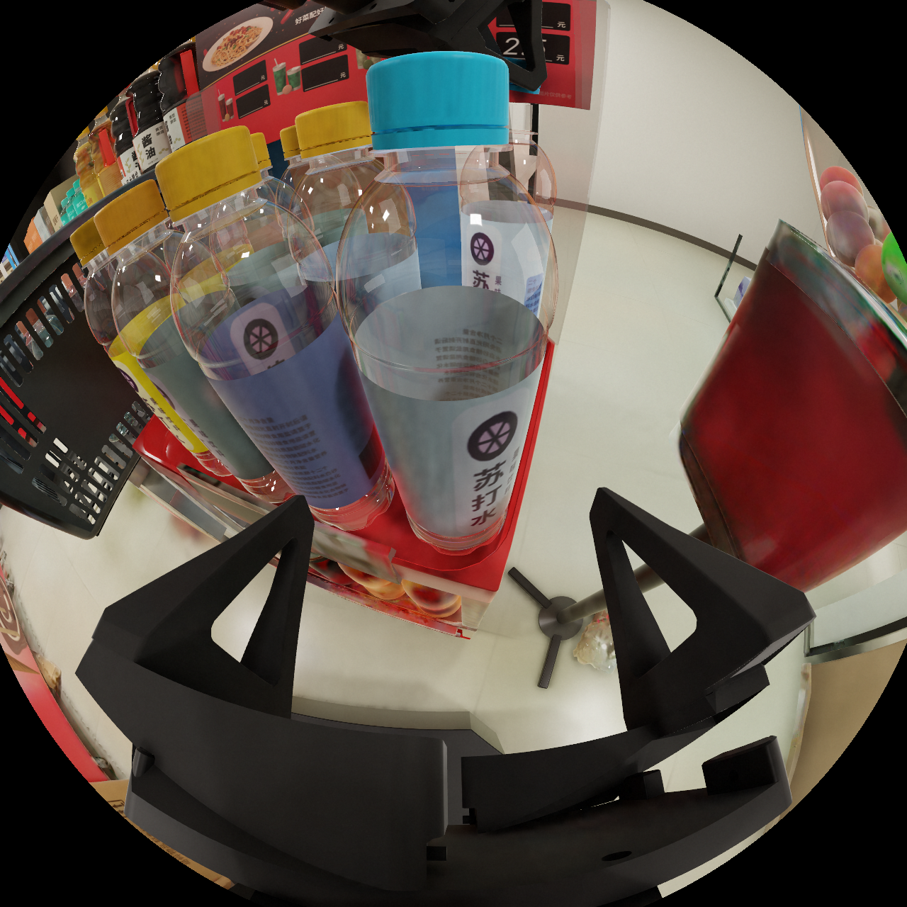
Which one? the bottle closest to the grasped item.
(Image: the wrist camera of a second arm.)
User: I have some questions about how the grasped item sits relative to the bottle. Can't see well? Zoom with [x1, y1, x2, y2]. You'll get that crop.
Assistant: [460, 40, 560, 140]
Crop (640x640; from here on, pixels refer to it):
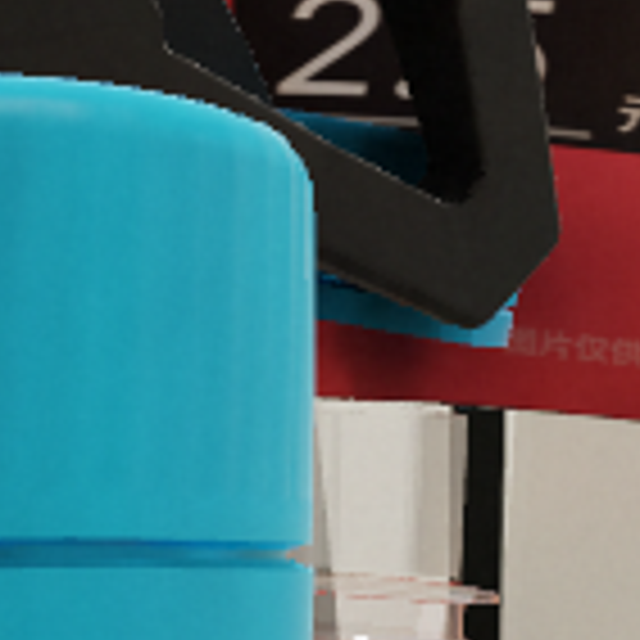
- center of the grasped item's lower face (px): (341, 311)
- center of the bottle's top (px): (327, 405)
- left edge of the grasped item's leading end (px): (175, 284)
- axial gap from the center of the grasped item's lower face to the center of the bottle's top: 10.6 mm
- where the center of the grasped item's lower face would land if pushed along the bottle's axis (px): (339, 408)
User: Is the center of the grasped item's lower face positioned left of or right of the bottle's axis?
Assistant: right
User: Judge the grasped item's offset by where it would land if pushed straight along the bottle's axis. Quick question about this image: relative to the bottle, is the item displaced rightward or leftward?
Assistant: It's displaced rightward.
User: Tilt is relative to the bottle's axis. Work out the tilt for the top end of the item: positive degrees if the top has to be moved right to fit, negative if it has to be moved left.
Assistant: -8°
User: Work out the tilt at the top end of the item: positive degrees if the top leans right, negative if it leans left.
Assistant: +8°
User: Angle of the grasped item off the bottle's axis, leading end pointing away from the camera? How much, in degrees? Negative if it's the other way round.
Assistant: 10
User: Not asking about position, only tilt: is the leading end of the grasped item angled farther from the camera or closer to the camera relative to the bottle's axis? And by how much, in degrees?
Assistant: 10 degrees farther
